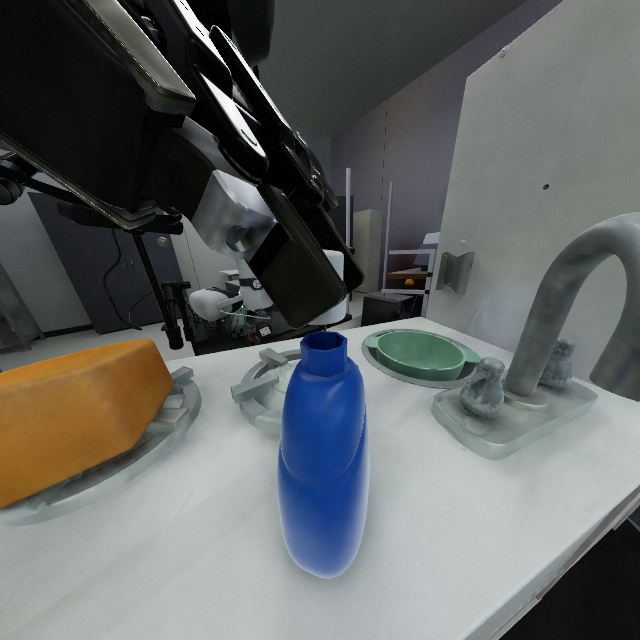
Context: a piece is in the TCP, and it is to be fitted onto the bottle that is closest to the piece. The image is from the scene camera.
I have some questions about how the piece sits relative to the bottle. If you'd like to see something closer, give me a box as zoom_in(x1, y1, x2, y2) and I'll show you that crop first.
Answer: zoom_in(270, 260, 400, 390)
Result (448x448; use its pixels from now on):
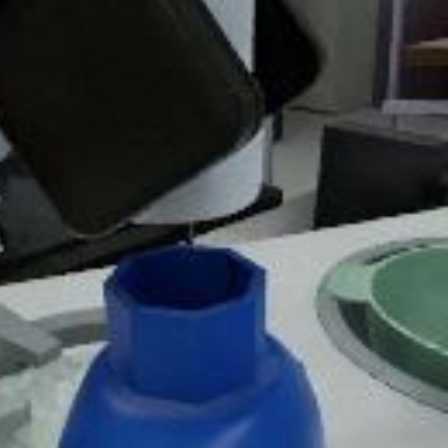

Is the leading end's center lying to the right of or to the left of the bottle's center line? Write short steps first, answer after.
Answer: Leading end at (150, 180), bottle at (185, 276)
Gap along the axis ≈ 12.1 mm
Pushed straight on, it lands at (155, 273)
Its miss has a component of 30.1 px left
Scale that way ≈ 8.14 px/mm
Offset = 30.1 / 8.14 = 3.7 mm
Answer: Left

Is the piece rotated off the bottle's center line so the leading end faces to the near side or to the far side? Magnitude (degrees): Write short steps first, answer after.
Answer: If it were straight, the piece would be seen about 72° from end-on
It's seen about 69° from end-on
Its upper end leans 72 - 69 = 3° to the near side, so its leading end points to the far side
Answer: 3° to the far side

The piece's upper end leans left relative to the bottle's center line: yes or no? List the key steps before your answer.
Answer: Leading end at (150, 180)
10 mm back along its center line: (155, 96)
If it were straight, that would be at (146, 95)
The difference has a component of 8.9 px right
At about 8.97 px/mm, that's 8.9 / 8.97 = 1.0 mm
Its upper end leans asin(1.0 / 10) = 6° that way, so its leading end points left
Answer: No
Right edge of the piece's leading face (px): (258, 186)
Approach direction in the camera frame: [0.04, 0.94, 0.35]
